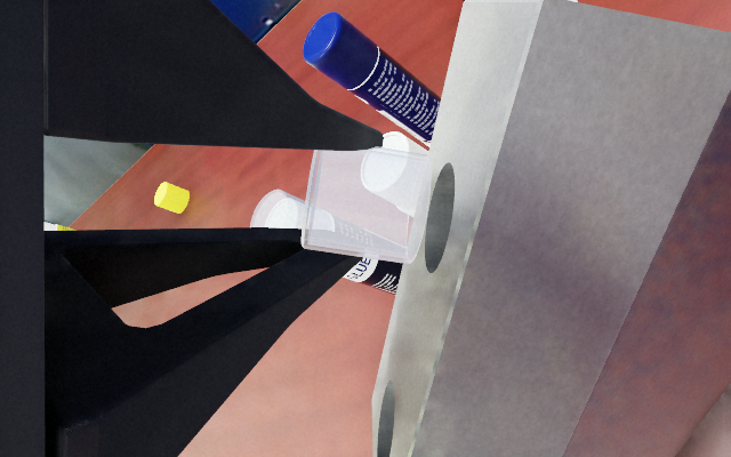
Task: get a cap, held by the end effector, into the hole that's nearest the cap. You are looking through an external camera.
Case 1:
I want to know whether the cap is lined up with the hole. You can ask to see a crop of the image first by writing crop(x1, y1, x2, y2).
crop(270, 100, 500, 330)
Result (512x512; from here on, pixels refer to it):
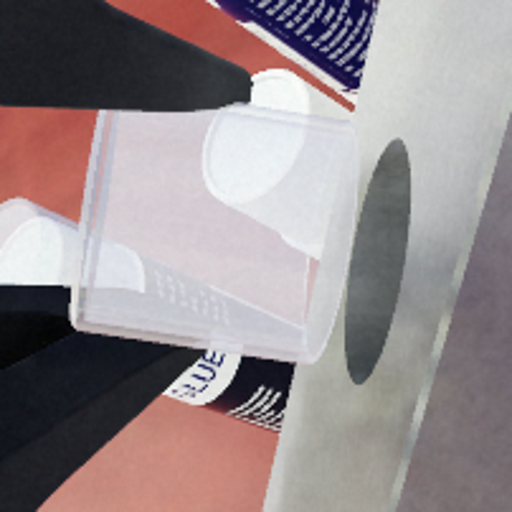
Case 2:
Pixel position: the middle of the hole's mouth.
(374, 261)
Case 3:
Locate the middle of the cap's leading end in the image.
(328, 243)
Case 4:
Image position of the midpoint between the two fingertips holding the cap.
(192, 202)
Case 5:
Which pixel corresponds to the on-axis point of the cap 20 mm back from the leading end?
(136, 213)
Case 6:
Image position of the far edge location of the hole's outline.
(351, 257)
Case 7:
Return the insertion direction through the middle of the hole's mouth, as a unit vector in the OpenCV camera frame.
[0.99, 0.15, 0.07]
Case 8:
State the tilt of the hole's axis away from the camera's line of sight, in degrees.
78 deg
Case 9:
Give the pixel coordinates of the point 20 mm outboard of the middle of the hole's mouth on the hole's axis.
(185, 231)
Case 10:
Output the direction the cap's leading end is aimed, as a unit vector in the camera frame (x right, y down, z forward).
[0.99, 0.15, 0.07]
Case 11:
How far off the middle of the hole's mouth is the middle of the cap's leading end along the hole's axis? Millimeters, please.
5 mm
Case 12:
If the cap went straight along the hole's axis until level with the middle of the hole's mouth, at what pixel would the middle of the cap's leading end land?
(379, 251)
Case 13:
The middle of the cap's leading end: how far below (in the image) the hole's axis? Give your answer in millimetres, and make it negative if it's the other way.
-1
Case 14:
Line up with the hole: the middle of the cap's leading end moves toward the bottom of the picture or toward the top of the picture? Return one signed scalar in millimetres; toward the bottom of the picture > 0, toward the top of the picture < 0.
1
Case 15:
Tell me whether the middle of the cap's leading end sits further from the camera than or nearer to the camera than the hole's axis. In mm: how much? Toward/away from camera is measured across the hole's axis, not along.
Nearer, 1 mm
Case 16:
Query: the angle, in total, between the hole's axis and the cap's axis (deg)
0 deg
